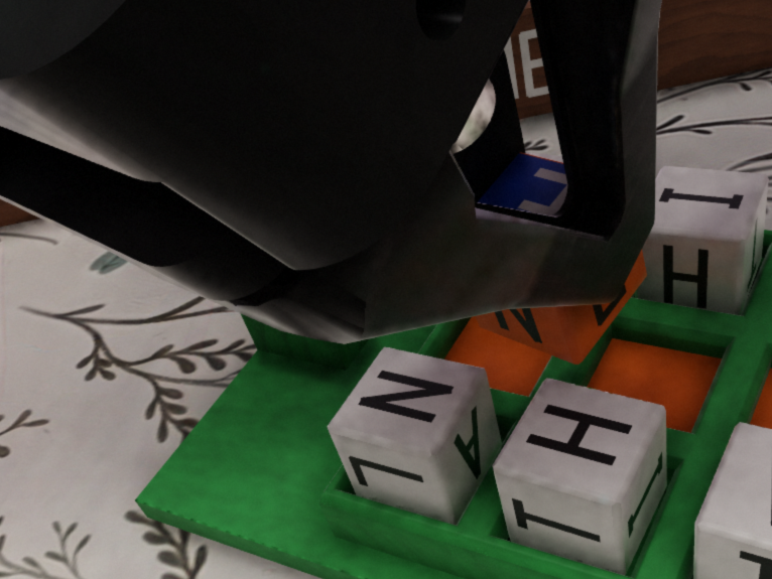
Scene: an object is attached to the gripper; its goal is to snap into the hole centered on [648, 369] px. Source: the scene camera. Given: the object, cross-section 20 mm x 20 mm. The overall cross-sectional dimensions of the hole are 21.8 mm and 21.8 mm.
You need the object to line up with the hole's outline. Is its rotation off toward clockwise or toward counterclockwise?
It's off toward clockwise.
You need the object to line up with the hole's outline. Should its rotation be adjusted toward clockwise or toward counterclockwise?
It should be adjusted toward counterclockwise.
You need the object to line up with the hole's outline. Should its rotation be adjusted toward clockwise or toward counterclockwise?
It should be adjusted toward counterclockwise.
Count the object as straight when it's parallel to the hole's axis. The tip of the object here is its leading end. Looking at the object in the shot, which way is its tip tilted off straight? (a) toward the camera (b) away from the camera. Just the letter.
b
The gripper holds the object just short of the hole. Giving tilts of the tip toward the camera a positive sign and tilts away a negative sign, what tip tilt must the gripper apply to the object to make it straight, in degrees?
+6.6°
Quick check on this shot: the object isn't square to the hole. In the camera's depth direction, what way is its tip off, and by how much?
Away from the camera, 6.6°
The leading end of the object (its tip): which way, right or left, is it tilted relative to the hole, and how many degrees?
Right, 6.9°
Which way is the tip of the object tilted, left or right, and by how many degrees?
Right, 6.9 degrees
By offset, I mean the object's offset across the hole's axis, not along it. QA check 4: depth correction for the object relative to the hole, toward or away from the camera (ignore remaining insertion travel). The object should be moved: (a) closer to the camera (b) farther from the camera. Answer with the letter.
b
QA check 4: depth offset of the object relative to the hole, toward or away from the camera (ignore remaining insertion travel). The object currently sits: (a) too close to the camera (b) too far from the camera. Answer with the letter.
a
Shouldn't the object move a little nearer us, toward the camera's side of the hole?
No
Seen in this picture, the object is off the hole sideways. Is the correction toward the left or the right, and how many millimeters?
Toward the right, 13 mm
